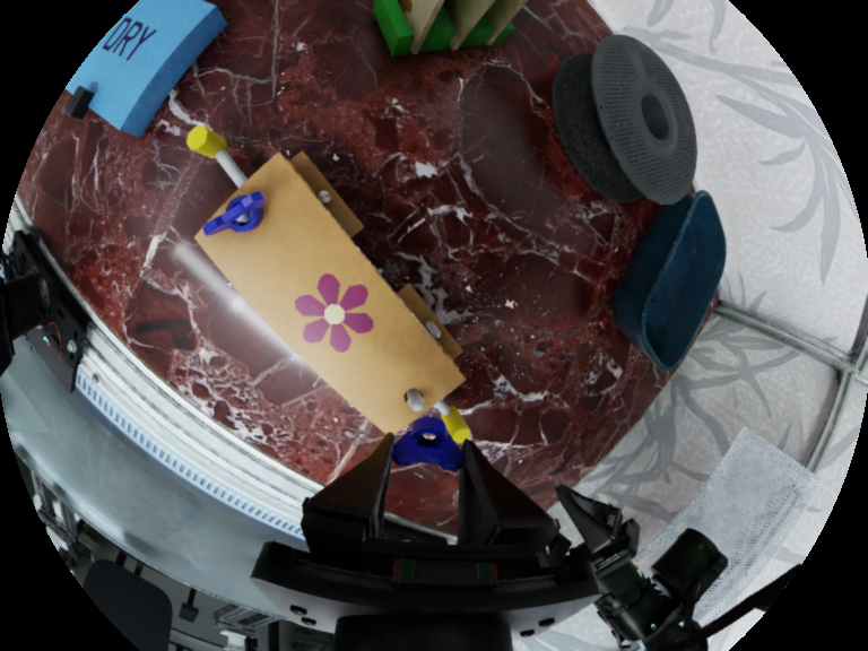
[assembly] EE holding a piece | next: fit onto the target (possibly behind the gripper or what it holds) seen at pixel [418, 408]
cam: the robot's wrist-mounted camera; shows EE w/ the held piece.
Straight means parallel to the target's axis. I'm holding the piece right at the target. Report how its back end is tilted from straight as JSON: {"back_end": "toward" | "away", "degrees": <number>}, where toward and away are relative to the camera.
{"back_end": "toward", "degrees": 6}
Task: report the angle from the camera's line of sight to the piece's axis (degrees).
37
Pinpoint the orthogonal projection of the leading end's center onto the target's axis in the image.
(429, 435)
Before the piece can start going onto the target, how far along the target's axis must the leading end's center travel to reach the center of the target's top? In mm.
30 mm
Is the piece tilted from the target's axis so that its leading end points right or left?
right
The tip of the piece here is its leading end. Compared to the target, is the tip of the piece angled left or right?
Right.
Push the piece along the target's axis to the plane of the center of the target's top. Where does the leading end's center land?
(418, 403)
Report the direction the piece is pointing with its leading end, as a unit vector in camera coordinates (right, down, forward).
[0.01, -0.30, 0.95]
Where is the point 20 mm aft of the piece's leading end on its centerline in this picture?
(427, 451)
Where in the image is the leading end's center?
(428, 430)
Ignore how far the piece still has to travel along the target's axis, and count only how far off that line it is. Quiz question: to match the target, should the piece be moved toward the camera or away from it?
Away from it
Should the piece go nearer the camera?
No
